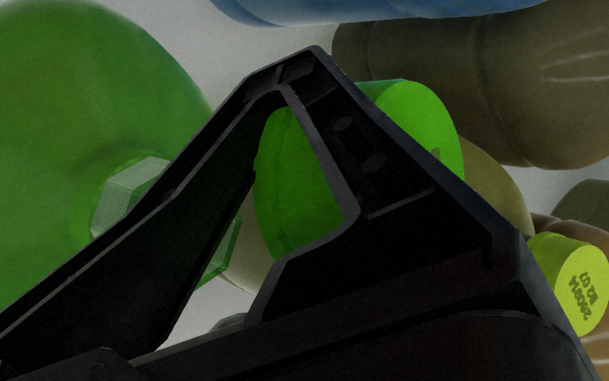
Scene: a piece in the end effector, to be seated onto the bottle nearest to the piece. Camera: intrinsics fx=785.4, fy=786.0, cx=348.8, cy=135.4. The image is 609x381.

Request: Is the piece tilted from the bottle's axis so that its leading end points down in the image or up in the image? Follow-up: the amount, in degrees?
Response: down, 12°
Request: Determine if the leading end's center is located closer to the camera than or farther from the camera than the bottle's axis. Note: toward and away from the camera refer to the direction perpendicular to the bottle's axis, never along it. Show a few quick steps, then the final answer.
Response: Leading end at (323, 183), bottle at (182, 230)
Gap along the axis ≈ 34.4 mm
Pushed straight on, it lands at (222, 161)
Its miss has a component of 16.5 px farther from the camera
Scale that way ≈ 4.64 px/mm
Offset = 16.5 / 4.64 = 3.6 mm
Answer: farther
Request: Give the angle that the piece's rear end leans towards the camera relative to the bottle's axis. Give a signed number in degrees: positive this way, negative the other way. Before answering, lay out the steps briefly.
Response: Leading end at (323, 183)
10 mm back along its center line: (374, 182)
If it were straight, that would be at (361, 191)
The difference has a component of 11.5 px farther from the camera
At about 5.14 px/mm, that's 11.5 / 5.14 = 2.2 mm
Its rear end leans asin(2.2 / 10) = 13° that way, so its leading end points closer to the camera
Answer: -13
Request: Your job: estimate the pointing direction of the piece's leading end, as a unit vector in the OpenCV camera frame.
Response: [-0.80, 0.06, 0.60]
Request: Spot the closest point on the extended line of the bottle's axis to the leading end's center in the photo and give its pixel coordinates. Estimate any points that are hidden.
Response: (277, 268)
